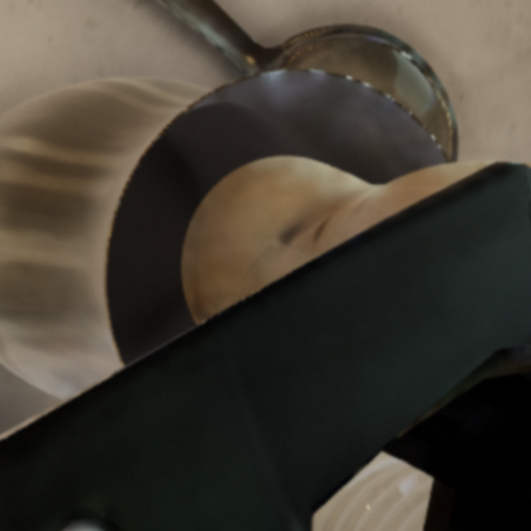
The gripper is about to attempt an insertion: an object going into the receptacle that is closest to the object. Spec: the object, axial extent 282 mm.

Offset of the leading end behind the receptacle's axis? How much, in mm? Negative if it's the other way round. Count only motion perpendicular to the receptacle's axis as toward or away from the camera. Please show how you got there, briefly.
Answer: Leading end at (283, 264), receptacle at (299, 270)
Gap along the axis ≈ 2.9 mm
Pushed straight in, it lands at (277, 263)
Its miss has a component of 22.4 px toward the viewer
Scale that way ≈ 4.61 px/mm
Offset = 22.4 / 4.61 = 4.9 mm
Final answer: -4.9

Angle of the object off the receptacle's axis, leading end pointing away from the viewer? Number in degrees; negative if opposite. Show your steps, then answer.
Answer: If it were straight, the object would be seen about 24° from end-on
It's seen about 18° from end-on
Its rear end leans 24 - 18 = 6° toward the viewer, so its leading end points away from the viewer
Final answer: +6

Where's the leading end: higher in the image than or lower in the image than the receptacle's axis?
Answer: Higher
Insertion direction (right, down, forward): [-0.39, 0.08, 0.92]
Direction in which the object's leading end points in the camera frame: [-0.29, 0.09, 0.95]
